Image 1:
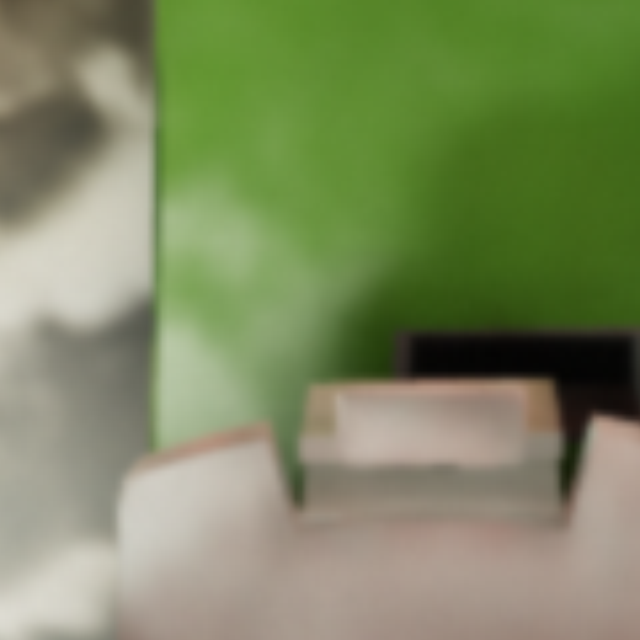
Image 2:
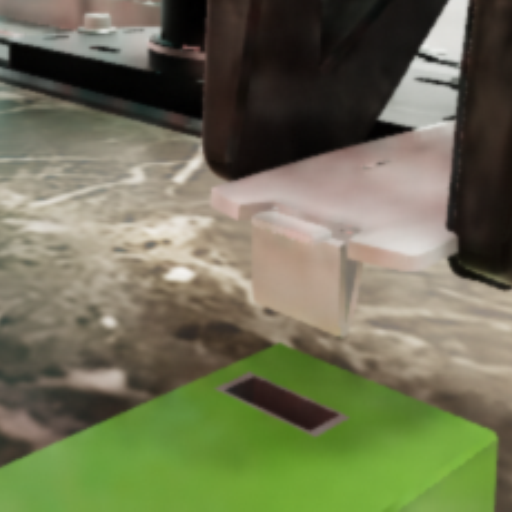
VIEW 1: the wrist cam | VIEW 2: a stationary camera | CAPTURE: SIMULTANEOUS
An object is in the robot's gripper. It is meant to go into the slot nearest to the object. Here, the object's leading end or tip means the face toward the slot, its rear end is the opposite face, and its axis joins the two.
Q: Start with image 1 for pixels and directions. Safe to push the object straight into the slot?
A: Not yet. Shift the object 5 mm right and 4 mm to the far side. Then guide it straight in.
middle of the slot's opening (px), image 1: (530, 384)
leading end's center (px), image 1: (431, 396)
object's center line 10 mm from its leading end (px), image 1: (431, 490)
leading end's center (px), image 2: (300, 318)
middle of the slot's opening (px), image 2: (280, 402)
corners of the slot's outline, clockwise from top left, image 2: (224, 390), (254, 376), (339, 414), (310, 431)
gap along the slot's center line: 11 mm
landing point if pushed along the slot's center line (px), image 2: (296, 433)
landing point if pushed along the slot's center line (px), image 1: (426, 311)
